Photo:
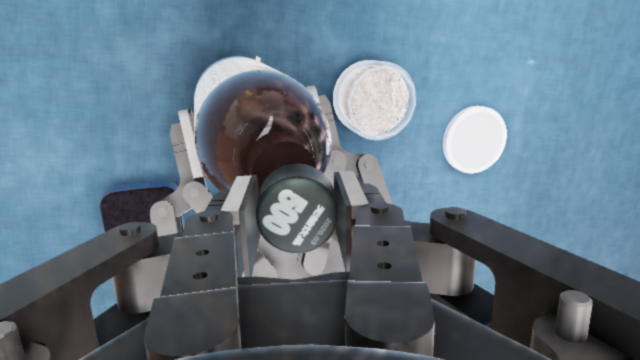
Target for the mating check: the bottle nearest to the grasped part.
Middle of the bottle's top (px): [284, 173]
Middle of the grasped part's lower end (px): [297, 200]
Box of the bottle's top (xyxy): [251, 141, 316, 203]
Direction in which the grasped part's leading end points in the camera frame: [-0.05, -0.32, 0.94]
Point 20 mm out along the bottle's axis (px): [296, 190]
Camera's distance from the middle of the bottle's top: 16.6 cm
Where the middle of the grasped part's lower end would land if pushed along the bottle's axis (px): [294, 195]
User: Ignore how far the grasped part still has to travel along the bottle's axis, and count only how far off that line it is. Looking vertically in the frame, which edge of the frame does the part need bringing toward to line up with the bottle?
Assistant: The top edge
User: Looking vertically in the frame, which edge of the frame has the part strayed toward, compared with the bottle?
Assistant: The bottom edge
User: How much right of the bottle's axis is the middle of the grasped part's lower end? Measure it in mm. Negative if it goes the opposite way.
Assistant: +3.4
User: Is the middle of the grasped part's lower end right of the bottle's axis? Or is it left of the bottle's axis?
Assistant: Right
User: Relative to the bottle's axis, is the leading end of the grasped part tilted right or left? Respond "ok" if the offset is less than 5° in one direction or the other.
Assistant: Right
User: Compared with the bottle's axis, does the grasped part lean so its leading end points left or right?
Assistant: Right
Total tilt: 12°
